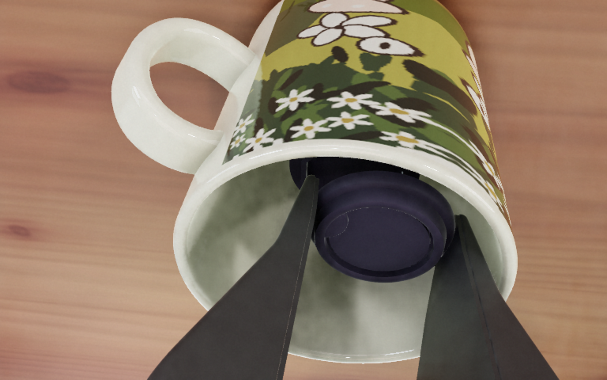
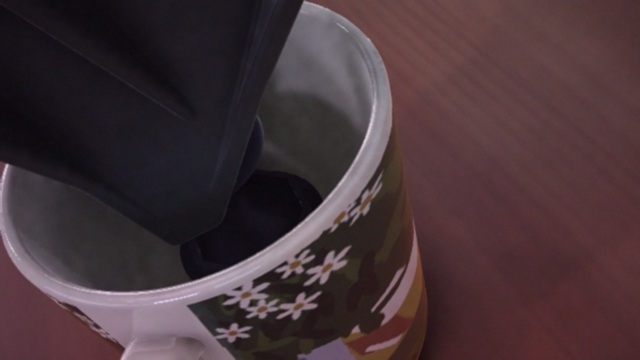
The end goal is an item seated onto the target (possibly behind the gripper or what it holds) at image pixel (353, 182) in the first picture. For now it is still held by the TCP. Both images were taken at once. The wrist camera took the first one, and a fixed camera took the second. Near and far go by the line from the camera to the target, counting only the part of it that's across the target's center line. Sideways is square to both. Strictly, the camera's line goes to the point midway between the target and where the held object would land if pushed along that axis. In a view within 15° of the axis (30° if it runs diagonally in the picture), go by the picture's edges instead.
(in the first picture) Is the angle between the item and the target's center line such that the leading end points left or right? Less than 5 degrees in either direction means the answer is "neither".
neither
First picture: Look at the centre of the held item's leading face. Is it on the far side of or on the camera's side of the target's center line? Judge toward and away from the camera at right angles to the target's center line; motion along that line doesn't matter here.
Camera's side
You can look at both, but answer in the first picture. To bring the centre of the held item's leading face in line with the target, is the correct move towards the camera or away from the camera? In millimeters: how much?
Away, 5.1 mm
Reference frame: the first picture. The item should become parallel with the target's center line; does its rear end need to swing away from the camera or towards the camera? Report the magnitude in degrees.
Towards, 1 degree
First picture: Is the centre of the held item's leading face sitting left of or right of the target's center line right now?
Right
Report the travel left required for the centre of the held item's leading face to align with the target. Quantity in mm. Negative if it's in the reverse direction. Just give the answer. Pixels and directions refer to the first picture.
7.6
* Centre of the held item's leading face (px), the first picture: x=380, y=222
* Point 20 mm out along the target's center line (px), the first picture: x=348, y=238
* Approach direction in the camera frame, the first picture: [0.11, -0.71, 0.69]
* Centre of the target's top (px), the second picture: x=246, y=217
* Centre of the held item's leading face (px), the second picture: x=184, y=156
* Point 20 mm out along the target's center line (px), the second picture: x=213, y=159
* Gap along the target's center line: 18.2 mm
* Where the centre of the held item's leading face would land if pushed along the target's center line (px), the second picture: x=215, y=207
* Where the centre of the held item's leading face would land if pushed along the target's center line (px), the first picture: x=382, y=170
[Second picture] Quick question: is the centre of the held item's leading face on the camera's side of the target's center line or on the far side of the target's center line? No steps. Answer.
Far side
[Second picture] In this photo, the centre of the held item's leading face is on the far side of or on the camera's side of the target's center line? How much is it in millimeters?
Far side, 7.7 mm
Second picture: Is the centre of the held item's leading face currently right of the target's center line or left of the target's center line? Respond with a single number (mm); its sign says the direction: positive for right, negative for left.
-4.9
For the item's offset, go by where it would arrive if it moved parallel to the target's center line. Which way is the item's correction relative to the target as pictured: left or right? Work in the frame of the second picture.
Right
